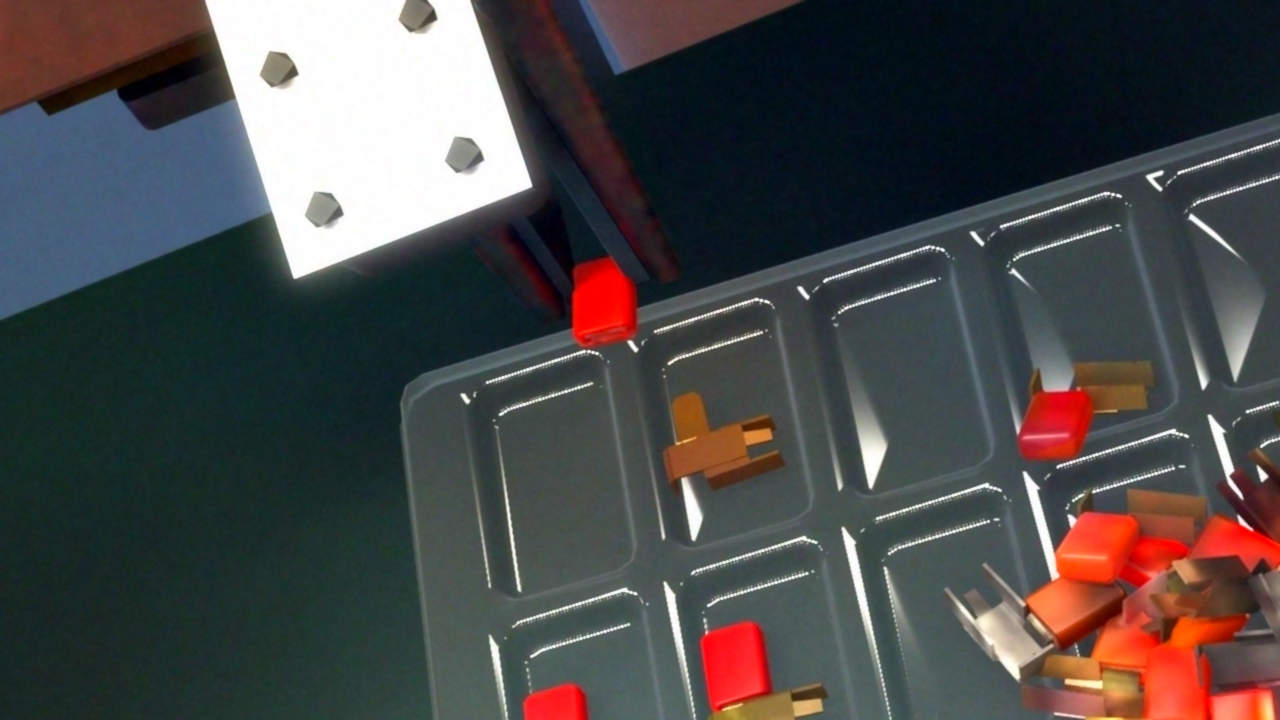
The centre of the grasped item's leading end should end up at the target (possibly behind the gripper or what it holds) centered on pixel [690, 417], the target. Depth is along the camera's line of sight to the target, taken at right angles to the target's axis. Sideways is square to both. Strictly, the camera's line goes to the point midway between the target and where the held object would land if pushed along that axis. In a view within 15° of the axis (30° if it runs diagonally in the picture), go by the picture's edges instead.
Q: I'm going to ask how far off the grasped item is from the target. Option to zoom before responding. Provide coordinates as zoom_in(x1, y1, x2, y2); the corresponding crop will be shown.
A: zoom_in(540, 230, 790, 480)
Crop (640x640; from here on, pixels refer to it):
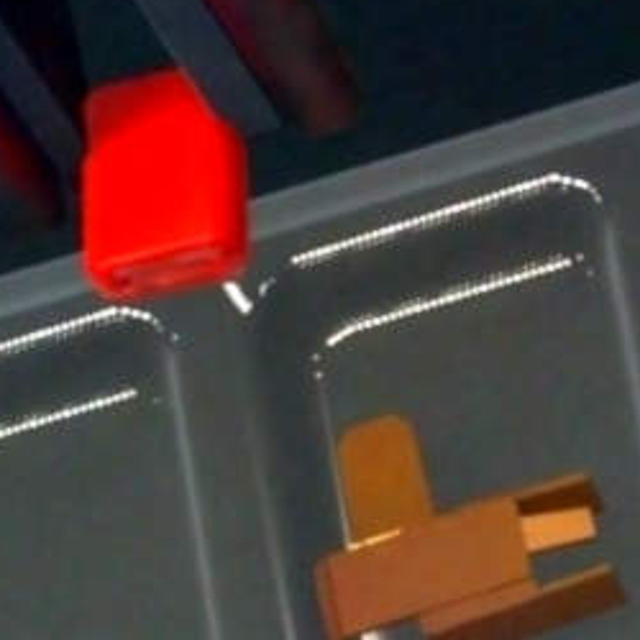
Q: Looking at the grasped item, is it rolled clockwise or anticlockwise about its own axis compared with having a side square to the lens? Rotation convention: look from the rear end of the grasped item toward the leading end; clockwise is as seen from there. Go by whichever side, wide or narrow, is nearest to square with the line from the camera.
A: clockwise
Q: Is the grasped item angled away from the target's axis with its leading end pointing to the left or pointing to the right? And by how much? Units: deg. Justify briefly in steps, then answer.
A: Leading end at (179, 202)
10 mm back along its center line: (112, 103)
If it were straight, that would be at (116, 98)
The difference has a component of 5.8 px to the left
At about 19.79 px/mm, that's 5.8 / 19.79 = 0.3 mm
Its rear end leans asin(0.3 / 10) = 2° that way, so its leading end points to the right
Answer: right, 2°
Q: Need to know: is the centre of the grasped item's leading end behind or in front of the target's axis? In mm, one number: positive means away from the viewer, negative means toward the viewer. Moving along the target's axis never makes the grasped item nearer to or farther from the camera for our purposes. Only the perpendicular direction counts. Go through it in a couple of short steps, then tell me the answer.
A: Leading end at (179, 202), target at (384, 479)
Gap along the axis ≈ 27.2 mm
Pushed straight on, it lands at (340, 467)
Its miss has a component of 33.6 px away from the viewer
Scale that way ≈ 15.1 px/mm
Offset = 33.6 / 15.1 = 2.2 mm
Answer: +2.2
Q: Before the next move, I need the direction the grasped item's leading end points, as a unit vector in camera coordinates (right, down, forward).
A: [0.33, 0.49, 0.81]
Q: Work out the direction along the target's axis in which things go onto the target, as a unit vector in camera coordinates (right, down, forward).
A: [0.31, 0.51, 0.80]
